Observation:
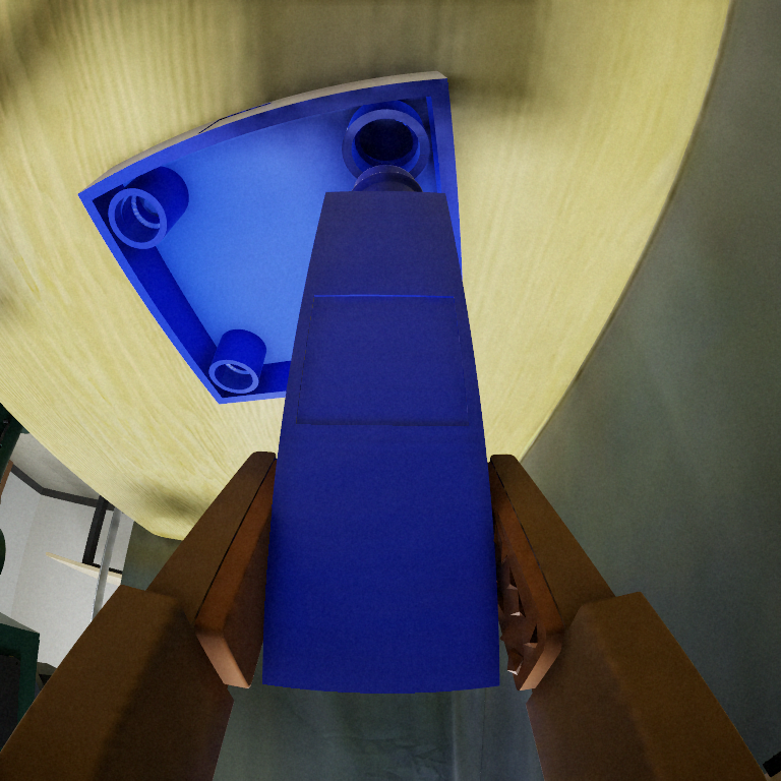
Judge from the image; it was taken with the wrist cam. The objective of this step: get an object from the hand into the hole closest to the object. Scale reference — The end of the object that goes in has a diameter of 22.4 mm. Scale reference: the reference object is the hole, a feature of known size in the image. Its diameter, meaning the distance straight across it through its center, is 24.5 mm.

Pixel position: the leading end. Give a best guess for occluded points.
(385, 191)
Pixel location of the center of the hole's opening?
(385, 150)
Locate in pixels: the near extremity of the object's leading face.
(385, 163)
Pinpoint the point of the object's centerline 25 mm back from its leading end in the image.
(384, 237)
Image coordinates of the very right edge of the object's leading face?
(417, 191)
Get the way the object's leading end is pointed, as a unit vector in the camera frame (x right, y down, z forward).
[0.00, -0.87, 0.50]
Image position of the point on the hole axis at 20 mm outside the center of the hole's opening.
(385, 167)
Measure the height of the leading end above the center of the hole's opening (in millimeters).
23.7 mm
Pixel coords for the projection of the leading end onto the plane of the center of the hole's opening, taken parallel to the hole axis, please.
(385, 167)
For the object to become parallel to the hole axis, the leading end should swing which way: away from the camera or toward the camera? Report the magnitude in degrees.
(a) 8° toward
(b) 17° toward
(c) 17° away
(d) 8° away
d
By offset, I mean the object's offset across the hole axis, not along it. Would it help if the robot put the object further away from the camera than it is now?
No
